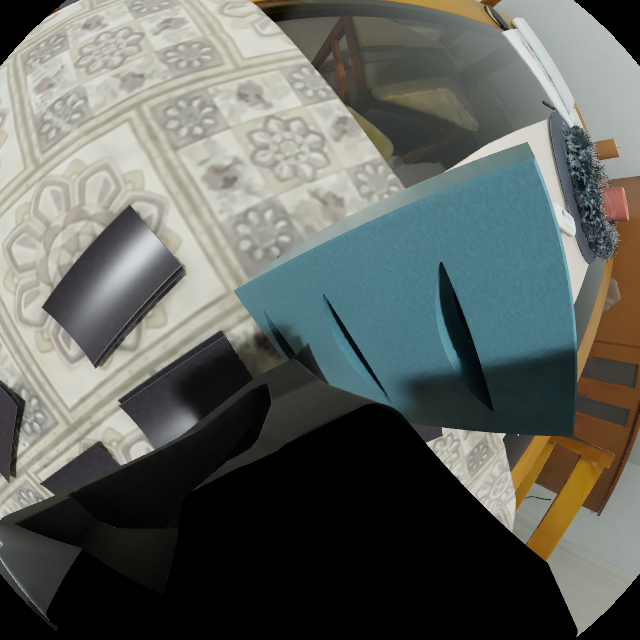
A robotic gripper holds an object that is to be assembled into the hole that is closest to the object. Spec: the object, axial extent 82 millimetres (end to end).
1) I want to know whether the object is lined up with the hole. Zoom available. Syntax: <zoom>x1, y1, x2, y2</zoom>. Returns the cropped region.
<zoom>250, 250, 460, 460</zoom>
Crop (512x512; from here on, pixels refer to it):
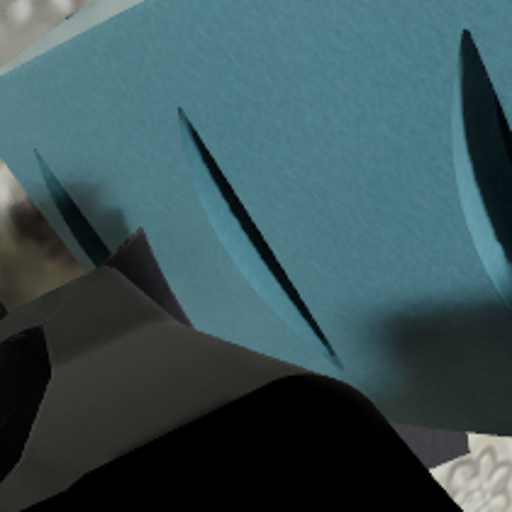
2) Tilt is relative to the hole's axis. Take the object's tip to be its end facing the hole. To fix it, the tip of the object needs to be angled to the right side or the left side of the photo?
It needs to be angled to the left side.
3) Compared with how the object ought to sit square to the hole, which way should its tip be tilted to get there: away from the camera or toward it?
Away from the camera
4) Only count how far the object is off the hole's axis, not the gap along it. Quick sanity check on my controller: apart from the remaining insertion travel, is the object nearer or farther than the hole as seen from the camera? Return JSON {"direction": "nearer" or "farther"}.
{"direction": "farther"}
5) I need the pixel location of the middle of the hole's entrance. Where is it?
(251, 256)
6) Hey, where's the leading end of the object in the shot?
(223, 355)
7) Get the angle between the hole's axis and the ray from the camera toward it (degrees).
58°
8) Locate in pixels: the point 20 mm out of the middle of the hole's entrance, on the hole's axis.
(174, 353)
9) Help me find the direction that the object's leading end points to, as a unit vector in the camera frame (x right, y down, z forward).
[0.66, -0.61, 0.44]
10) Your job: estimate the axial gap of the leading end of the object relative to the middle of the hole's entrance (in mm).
13.2 mm
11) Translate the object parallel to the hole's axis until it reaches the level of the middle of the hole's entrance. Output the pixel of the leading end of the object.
(269, 294)
